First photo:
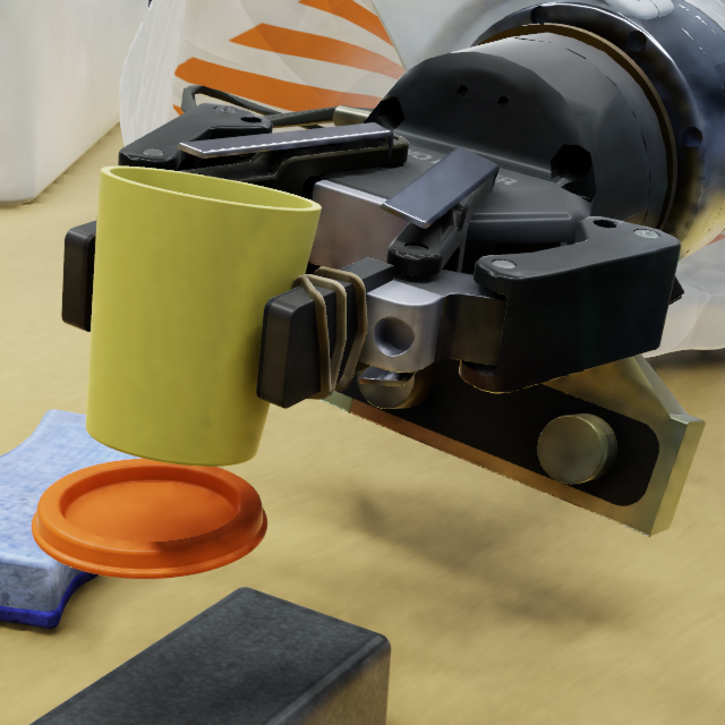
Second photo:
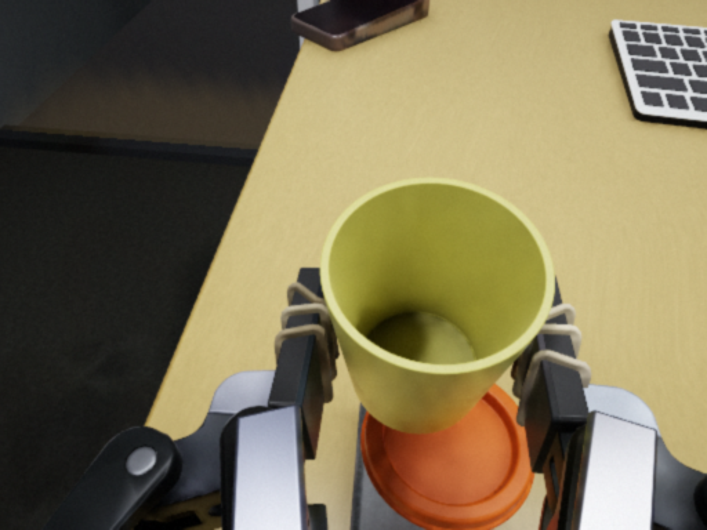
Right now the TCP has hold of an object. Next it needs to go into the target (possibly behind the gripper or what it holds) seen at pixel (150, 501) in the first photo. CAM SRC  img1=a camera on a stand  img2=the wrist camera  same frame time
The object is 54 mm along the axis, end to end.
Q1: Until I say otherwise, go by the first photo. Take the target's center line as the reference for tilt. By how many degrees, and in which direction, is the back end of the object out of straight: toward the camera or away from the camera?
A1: 8°, away from the camera
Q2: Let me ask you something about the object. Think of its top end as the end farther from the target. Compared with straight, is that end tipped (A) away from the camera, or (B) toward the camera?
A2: A
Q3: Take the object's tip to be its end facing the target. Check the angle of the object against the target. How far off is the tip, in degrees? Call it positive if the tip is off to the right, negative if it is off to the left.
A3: -8°
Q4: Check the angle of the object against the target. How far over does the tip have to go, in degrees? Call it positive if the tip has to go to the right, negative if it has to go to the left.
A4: +8°
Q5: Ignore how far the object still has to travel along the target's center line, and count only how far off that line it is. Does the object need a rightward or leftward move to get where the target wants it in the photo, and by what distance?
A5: Leftward, 4.5 mm
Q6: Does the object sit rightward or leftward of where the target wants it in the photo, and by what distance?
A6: Rightward, 4.5 mm
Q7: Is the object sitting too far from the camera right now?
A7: No
